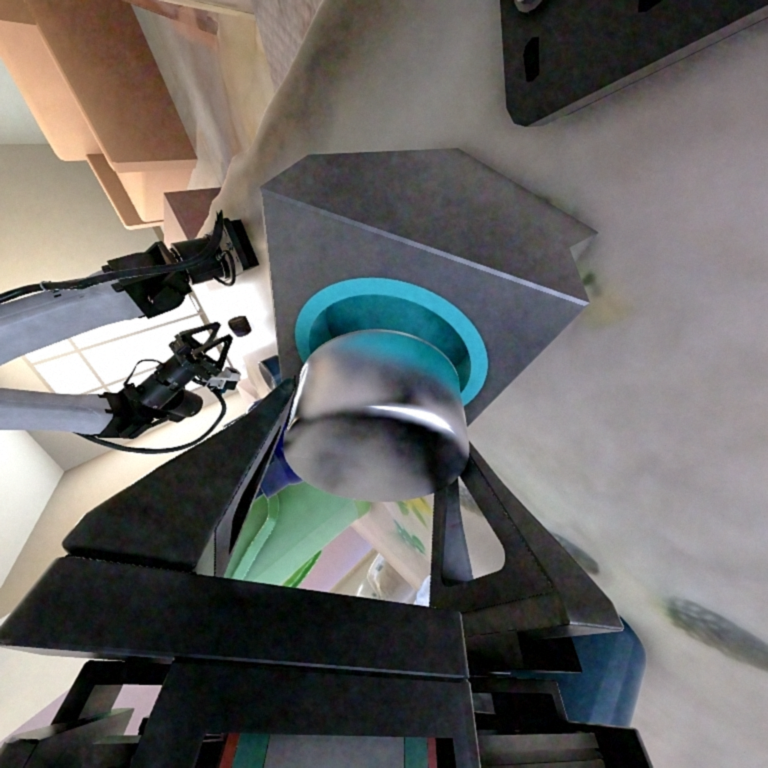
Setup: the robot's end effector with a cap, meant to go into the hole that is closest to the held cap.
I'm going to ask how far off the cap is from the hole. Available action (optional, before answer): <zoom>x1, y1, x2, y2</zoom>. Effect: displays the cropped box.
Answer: <zoom>220, 230, 520, 530</zoom>
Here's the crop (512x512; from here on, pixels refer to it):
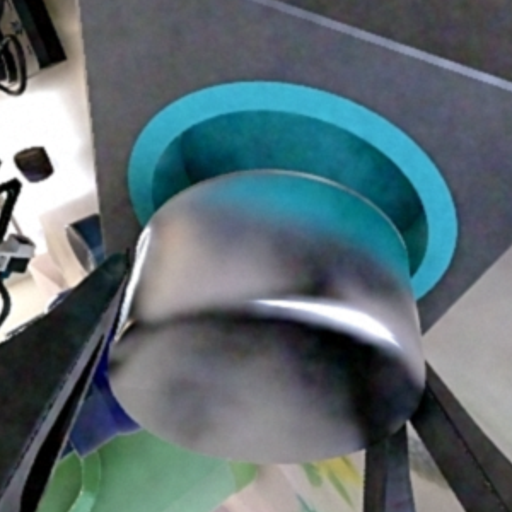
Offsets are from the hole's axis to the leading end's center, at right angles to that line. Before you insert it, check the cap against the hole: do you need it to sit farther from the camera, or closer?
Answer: Closer
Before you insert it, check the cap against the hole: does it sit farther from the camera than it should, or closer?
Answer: Farther
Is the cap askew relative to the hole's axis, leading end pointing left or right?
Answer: Left
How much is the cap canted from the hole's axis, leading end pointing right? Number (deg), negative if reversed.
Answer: -10
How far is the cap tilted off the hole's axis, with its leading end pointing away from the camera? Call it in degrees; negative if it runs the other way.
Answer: 8
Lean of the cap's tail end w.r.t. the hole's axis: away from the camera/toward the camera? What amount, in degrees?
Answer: Toward, 8°
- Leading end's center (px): [272, 277]
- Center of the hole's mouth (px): [284, 232]
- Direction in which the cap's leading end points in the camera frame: [0.03, -0.70, 0.71]
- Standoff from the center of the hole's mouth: 9.5 mm
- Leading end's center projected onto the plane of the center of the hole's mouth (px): [280, 251]
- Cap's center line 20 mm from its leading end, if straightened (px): [252, 341]
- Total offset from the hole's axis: 8.0 mm
